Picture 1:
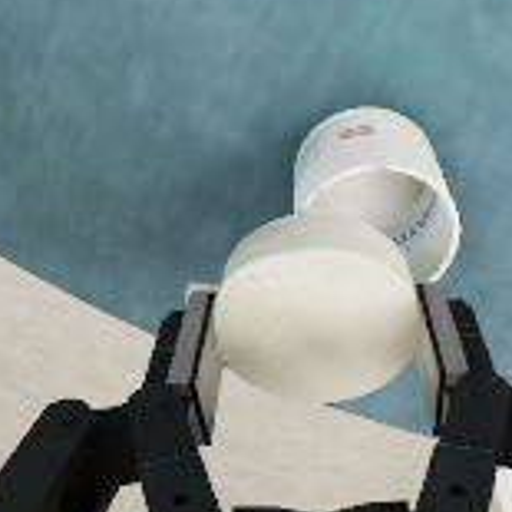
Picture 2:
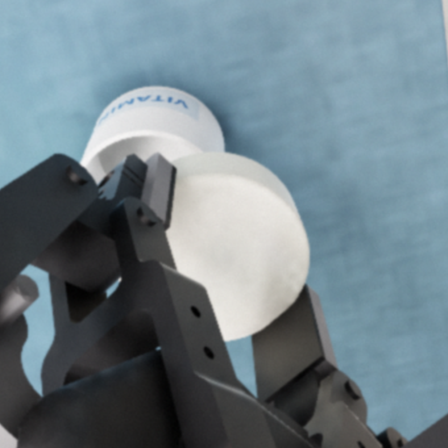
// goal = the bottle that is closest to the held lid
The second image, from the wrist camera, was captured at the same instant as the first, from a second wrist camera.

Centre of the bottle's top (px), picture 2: (148, 201)
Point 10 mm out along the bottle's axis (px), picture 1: (380, 258)
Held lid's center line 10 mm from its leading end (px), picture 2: (213, 247)
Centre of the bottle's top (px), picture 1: (377, 239)
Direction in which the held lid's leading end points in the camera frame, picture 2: [-0.06, -0.37, 0.93]
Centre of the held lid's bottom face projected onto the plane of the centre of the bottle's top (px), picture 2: (212, 216)
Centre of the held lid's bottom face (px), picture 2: (212, 231)
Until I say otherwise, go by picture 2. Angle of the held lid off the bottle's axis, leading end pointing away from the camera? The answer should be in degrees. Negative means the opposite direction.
1
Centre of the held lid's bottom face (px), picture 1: (316, 291)
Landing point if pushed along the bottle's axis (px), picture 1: (316, 271)
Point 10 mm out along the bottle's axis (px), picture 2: (146, 216)
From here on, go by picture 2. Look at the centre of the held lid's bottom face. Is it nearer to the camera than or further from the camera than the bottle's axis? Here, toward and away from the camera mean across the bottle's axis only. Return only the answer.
Further
